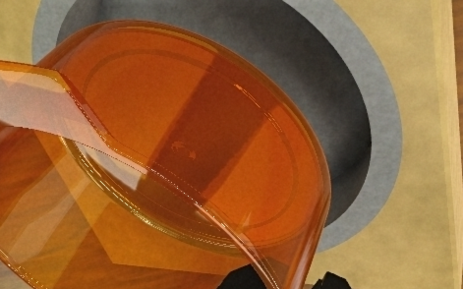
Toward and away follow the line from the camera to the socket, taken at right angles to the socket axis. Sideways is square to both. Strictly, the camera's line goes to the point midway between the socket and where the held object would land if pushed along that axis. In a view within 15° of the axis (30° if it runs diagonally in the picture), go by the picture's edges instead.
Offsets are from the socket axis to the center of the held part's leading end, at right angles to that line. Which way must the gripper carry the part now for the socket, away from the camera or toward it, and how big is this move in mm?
Toward the camera, 5.8 mm.
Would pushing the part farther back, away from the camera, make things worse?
Yes
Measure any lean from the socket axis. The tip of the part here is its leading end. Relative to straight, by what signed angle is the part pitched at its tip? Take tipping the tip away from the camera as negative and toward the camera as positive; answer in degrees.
+6°
